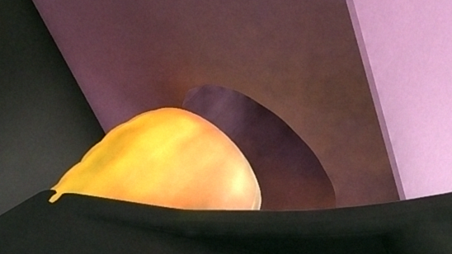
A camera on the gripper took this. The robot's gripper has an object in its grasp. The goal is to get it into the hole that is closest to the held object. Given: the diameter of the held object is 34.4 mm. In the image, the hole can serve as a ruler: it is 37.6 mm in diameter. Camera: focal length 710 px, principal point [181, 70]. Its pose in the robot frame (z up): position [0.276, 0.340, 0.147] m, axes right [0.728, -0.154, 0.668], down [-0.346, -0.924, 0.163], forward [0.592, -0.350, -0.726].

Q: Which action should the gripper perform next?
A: Tilt the object's rear end 13° toward the viewer, pivoting on its leading end. Shift the object 6.7 mm to the right and 1.8 mm away from the viewer. Then push it straight in.
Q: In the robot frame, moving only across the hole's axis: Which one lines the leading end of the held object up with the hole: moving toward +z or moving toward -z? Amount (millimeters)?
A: 3.4 mm +z
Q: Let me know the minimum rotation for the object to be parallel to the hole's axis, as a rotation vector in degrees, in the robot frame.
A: [-3, 9, -8]
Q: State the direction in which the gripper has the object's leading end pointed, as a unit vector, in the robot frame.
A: [0.89, 0.42, 0.17]
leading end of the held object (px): [225, 139]
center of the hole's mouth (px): [254, 159]
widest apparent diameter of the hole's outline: 193 px
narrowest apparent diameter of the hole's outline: 87 px
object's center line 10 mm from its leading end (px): [190, 176]
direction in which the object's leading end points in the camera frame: [0.69, -0.67, 0.26]
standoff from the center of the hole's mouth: 2.0 mm
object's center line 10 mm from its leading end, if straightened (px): [192, 173]
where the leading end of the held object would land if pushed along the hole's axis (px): [232, 133]
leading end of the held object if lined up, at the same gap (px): [248, 166]
